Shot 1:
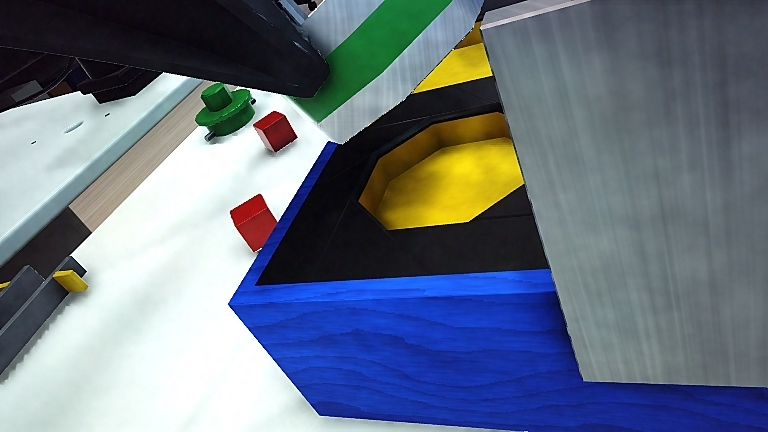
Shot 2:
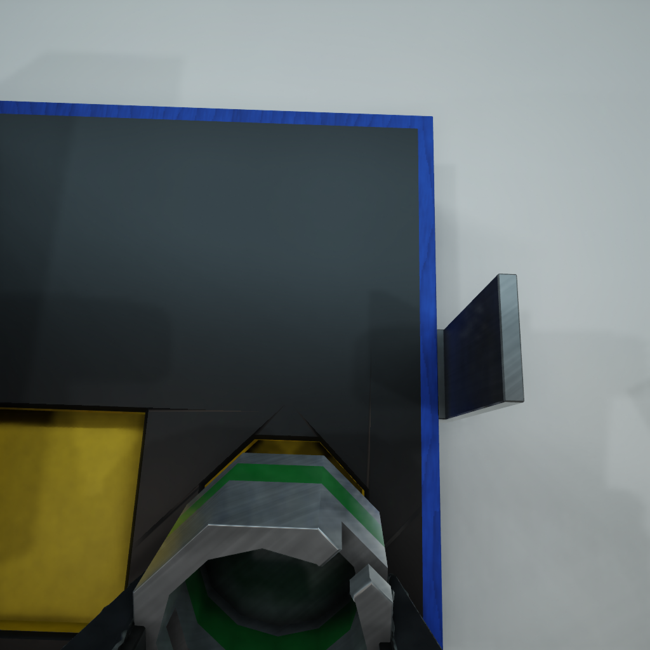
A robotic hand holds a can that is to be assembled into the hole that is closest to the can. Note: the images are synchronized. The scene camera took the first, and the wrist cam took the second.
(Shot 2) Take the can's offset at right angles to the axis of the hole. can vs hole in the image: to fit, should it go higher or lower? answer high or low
high
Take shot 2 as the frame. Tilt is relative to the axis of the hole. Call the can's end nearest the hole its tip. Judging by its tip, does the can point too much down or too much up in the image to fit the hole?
up
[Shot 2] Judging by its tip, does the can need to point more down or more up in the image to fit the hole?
down
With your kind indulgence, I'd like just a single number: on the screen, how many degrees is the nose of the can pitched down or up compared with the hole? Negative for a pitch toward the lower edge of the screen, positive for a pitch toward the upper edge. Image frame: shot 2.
+22°
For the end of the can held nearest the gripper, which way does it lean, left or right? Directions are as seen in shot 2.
left
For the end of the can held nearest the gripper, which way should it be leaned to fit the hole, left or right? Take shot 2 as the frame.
right
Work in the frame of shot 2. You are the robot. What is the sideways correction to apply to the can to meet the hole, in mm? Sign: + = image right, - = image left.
-2 mm
